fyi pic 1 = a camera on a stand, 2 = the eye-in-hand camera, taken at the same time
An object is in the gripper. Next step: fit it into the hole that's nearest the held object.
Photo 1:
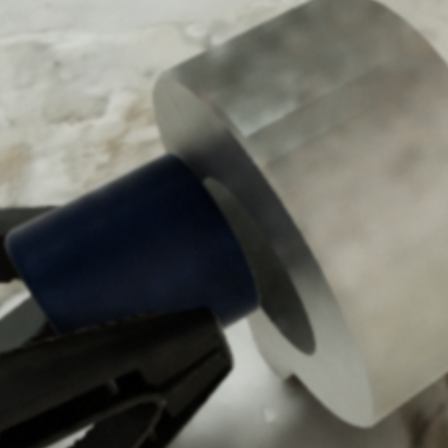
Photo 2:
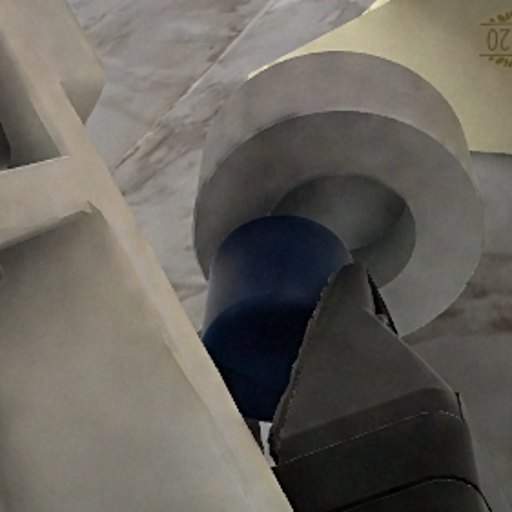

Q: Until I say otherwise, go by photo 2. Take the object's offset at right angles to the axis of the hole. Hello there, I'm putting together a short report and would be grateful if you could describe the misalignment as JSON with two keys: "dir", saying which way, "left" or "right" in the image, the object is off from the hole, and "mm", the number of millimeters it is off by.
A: {"dir": "left", "mm": 10}
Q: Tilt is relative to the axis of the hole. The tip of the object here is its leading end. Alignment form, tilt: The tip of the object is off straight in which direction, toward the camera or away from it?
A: The tip is off straight by 2° away from the camera.
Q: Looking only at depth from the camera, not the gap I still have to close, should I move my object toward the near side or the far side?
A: Toward the near side.
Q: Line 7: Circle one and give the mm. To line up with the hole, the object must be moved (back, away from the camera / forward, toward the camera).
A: Forward, toward the camera, 7 mm
